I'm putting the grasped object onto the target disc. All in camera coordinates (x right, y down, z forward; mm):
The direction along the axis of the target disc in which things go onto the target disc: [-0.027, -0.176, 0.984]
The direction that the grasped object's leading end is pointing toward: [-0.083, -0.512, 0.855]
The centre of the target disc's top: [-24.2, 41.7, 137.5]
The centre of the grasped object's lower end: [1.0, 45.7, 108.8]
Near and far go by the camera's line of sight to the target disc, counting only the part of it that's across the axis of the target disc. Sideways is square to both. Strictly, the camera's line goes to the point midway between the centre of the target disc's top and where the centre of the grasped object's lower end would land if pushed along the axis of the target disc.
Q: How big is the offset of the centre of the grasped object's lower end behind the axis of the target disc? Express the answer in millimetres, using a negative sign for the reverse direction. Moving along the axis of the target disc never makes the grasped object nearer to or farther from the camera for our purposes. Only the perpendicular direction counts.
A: -4.3
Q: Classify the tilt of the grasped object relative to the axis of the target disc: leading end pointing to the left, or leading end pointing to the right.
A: Left
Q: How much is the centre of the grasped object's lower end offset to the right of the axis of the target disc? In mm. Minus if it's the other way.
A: 24.1
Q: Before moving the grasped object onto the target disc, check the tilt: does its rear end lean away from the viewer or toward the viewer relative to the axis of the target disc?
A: Away
